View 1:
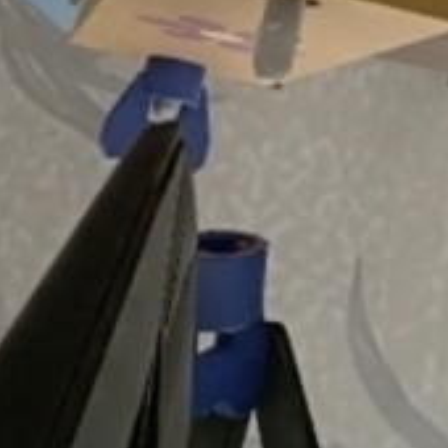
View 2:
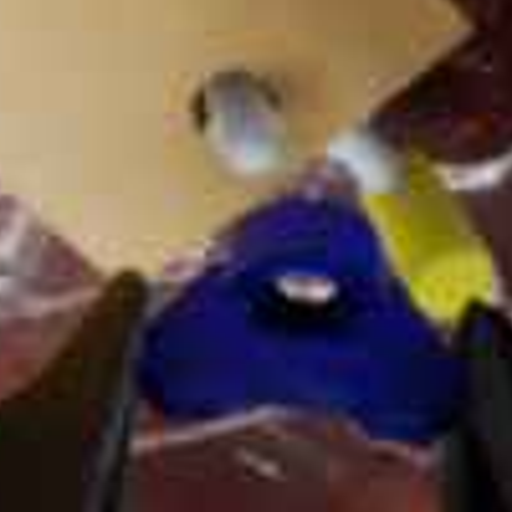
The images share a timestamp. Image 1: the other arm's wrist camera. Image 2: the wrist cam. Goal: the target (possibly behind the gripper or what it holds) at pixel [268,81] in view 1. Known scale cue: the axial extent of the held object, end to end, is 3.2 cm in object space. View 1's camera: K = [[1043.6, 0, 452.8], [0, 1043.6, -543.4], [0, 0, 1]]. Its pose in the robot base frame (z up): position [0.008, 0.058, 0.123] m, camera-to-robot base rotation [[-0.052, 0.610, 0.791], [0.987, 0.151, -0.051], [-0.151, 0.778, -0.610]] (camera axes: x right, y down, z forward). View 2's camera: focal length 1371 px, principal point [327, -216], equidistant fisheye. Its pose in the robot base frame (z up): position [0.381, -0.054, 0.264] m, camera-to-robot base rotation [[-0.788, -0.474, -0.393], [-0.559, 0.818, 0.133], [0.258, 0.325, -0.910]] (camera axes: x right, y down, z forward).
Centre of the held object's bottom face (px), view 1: [217, 242]
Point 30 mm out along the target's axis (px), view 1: [231, 245]
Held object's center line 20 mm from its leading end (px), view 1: [205, 362]
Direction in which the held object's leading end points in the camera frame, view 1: [0.04, -0.91, 0.41]
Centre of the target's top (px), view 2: [258, 160]
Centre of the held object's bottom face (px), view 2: [303, 258]
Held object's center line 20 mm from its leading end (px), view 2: [300, 356]
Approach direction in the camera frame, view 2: [-0.26, -0.32, 0.91]
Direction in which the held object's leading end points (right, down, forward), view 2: [0.01, -0.30, 0.95]
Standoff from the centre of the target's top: 29.8 mm
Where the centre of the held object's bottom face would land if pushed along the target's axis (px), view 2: [255, 138]
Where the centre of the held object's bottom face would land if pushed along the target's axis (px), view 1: [255, 80]
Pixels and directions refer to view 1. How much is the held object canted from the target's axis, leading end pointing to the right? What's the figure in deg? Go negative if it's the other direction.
-8.6
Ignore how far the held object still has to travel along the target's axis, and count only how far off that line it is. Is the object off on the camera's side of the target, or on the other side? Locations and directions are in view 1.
the other side
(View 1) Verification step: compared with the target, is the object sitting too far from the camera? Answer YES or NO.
YES
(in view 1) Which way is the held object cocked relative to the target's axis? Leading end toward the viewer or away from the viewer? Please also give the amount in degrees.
Toward, 12.9°
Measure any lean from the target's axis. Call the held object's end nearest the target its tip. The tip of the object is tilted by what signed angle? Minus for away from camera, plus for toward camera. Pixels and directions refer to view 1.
+12.9°
